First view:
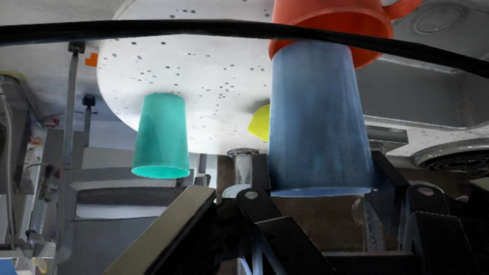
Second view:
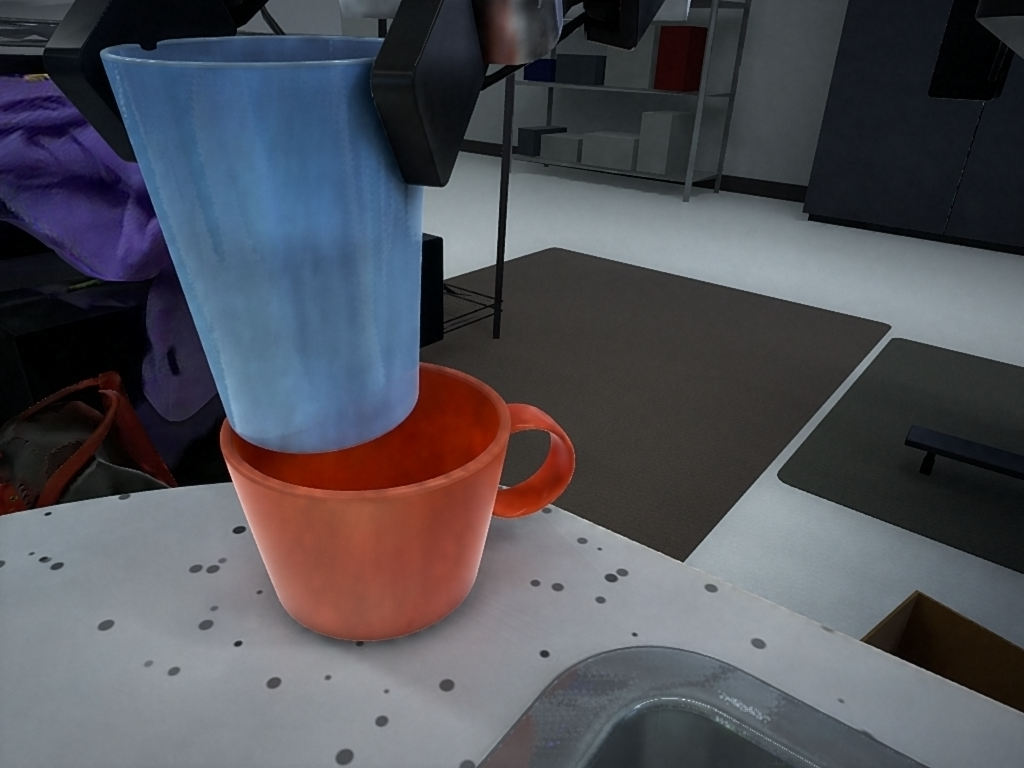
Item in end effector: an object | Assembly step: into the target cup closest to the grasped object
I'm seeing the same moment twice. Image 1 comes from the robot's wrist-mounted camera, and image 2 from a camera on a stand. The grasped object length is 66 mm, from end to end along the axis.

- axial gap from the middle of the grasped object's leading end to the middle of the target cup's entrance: 2.9 mm
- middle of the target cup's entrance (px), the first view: [328, 49]
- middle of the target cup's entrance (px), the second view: [370, 415]
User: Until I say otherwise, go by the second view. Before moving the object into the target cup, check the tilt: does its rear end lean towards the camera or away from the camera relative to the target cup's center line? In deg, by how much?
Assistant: towards, 4°
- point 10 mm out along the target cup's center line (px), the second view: [368, 371]
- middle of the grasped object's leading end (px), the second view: [326, 401]
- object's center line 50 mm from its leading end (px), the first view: [317, 158]
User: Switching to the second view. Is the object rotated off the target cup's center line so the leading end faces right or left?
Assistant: right
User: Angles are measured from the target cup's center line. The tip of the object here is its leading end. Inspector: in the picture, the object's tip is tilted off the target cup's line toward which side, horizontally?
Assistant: Right
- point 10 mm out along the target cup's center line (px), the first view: [331, 67]
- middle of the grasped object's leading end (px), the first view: [310, 57]
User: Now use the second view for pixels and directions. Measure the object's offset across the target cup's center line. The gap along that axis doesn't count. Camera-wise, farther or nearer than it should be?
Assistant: Farther
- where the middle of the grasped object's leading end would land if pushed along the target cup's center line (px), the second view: [327, 413]
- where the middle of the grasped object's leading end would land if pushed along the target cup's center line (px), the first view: [310, 52]
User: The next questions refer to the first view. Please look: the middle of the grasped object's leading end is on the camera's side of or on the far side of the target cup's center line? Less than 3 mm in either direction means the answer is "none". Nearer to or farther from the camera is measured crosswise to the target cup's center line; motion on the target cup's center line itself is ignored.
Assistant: none
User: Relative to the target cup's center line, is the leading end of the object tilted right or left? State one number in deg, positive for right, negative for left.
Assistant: +1
